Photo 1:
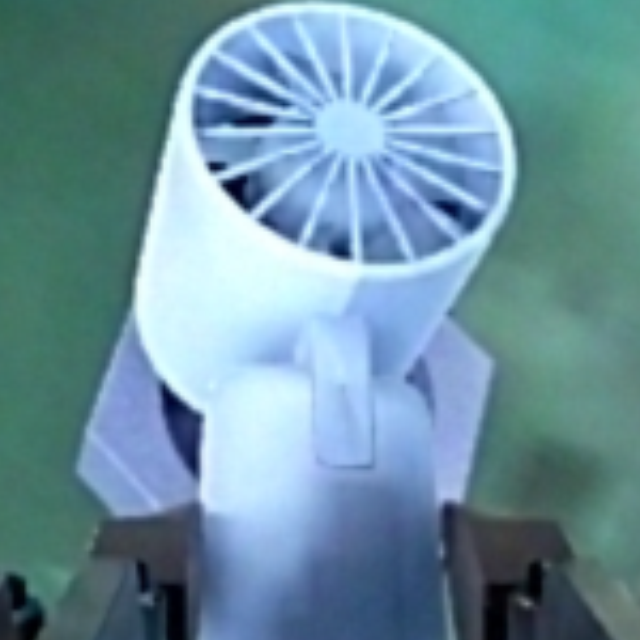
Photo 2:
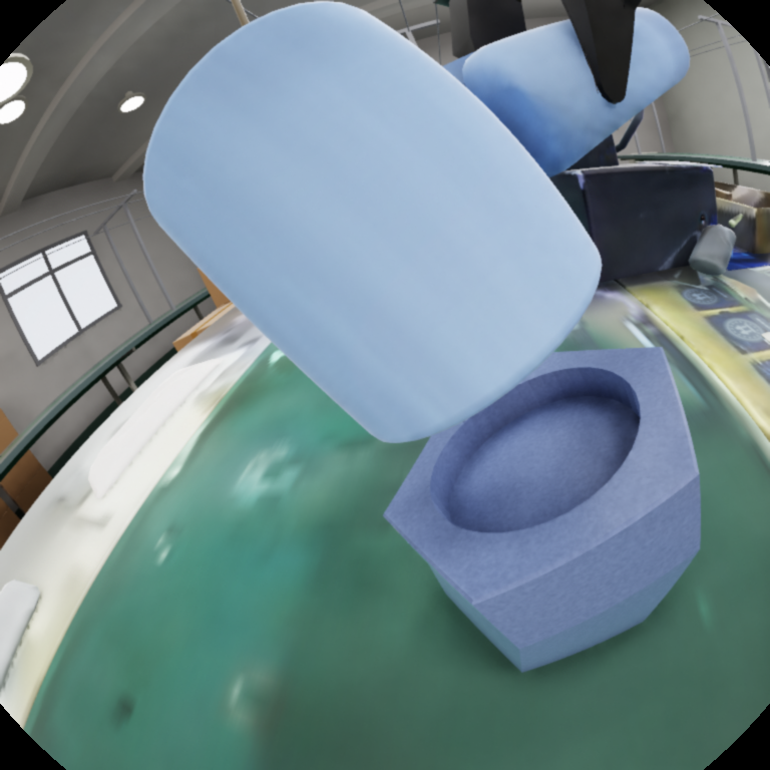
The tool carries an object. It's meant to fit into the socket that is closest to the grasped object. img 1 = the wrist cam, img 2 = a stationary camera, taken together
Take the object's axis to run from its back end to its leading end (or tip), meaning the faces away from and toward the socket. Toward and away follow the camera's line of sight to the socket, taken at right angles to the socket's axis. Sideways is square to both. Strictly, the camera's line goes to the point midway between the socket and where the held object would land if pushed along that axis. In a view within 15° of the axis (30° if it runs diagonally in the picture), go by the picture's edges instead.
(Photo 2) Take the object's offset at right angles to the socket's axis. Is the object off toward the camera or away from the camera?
toward the camera
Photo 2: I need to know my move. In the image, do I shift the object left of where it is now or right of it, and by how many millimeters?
Left of it, 1.5 mm
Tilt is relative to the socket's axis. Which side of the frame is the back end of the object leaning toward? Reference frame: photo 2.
Left
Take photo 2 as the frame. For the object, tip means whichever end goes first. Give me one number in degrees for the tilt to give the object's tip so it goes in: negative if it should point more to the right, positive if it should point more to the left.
+8°
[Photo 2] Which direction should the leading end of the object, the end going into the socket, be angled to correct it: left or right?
left
